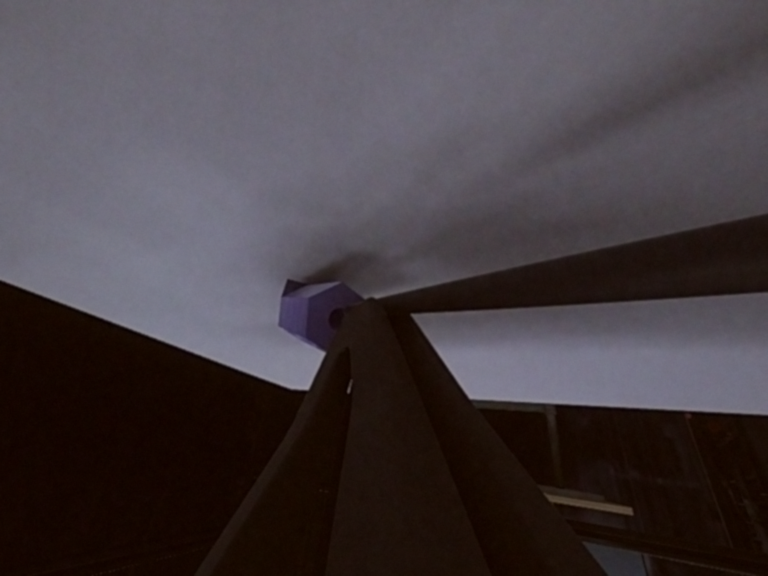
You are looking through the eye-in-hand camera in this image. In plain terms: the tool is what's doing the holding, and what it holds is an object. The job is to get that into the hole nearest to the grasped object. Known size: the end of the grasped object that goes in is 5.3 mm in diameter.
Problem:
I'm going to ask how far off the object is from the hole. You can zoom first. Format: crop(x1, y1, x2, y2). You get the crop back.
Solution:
crop(300, 270, 400, 370)
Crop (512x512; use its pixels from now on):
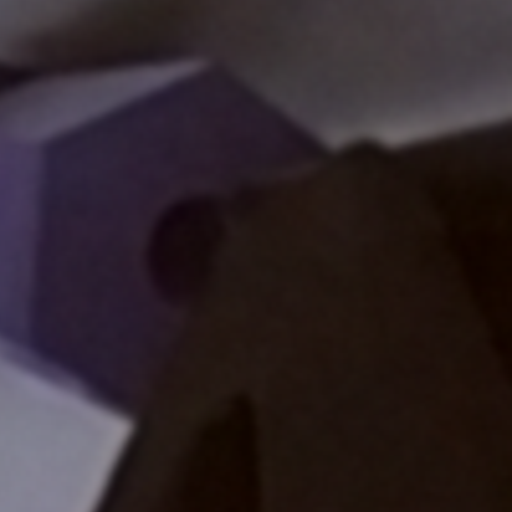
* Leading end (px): [243, 210]
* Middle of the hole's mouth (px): [202, 253]
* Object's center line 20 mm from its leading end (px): [380, 191]
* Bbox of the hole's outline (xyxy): [145, 193, 258, 313]
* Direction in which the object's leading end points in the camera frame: [-0.50, 0.12, 0.86]
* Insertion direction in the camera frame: [-0.50, 0.03, 0.87]
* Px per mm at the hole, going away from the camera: 13.6
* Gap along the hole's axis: 0.4 mm
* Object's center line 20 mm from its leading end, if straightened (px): [380, 225]

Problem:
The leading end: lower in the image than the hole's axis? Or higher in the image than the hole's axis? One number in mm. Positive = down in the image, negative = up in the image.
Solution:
-3.3

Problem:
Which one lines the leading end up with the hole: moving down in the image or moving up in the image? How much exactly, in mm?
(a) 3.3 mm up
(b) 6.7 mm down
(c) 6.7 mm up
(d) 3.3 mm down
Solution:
d

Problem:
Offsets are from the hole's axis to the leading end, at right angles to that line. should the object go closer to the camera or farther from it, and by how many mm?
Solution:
closer to the camera, 2.4 mm

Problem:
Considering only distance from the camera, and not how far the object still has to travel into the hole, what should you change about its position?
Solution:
Move it closer to the camera

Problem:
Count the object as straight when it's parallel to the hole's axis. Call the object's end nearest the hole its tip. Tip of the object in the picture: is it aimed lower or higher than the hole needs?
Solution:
lower
